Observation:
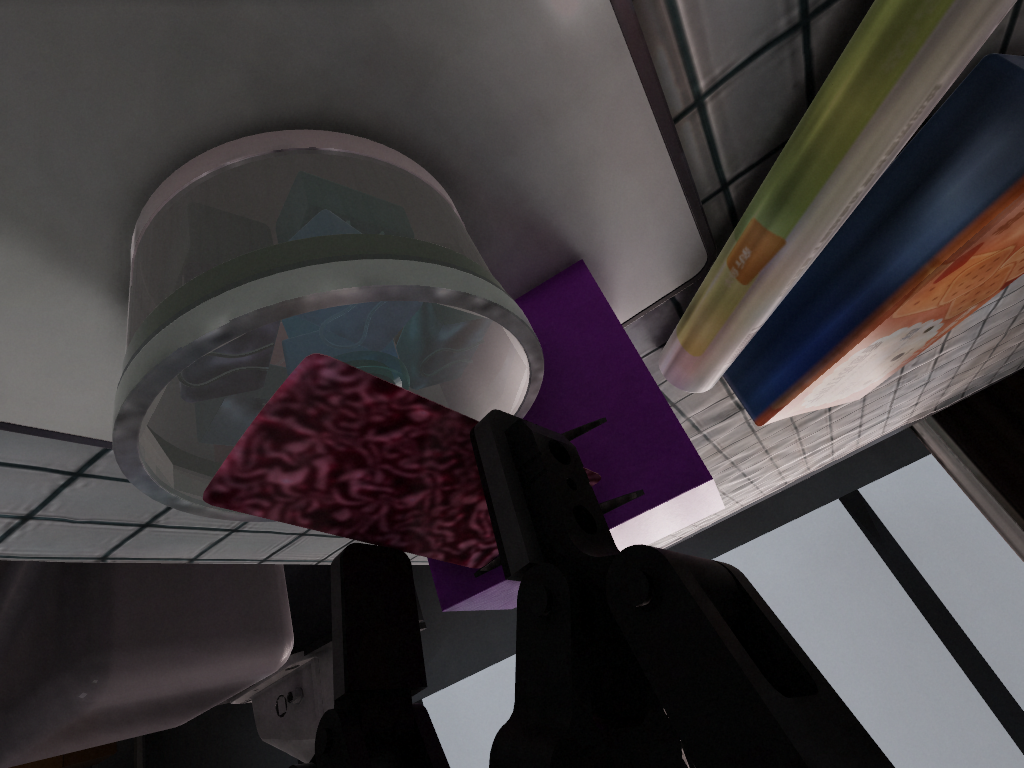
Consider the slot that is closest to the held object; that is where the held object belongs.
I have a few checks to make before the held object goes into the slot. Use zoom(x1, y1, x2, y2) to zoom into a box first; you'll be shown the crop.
zoom(170, 228, 710, 768)
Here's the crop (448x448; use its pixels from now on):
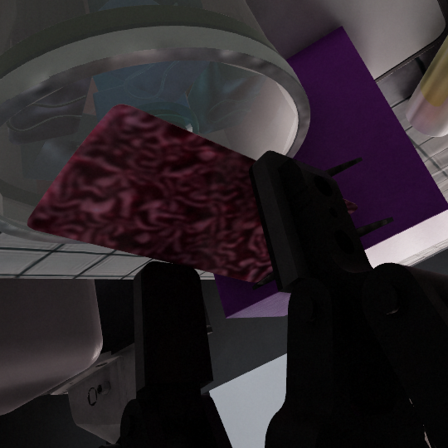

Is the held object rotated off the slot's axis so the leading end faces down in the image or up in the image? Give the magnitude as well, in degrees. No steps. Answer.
0°

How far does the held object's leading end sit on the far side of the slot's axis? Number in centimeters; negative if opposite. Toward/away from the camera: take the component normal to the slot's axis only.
0.04

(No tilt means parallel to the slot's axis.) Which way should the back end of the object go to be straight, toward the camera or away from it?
Toward the camera, by 26°.

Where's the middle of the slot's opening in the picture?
(318, 250)

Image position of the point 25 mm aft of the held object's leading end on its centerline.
(252, 228)

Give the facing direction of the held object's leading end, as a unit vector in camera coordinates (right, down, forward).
[0.74, 0.39, 0.55]

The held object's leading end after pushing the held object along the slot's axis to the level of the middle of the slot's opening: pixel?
(317, 250)

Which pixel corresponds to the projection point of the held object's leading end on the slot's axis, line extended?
(306, 246)
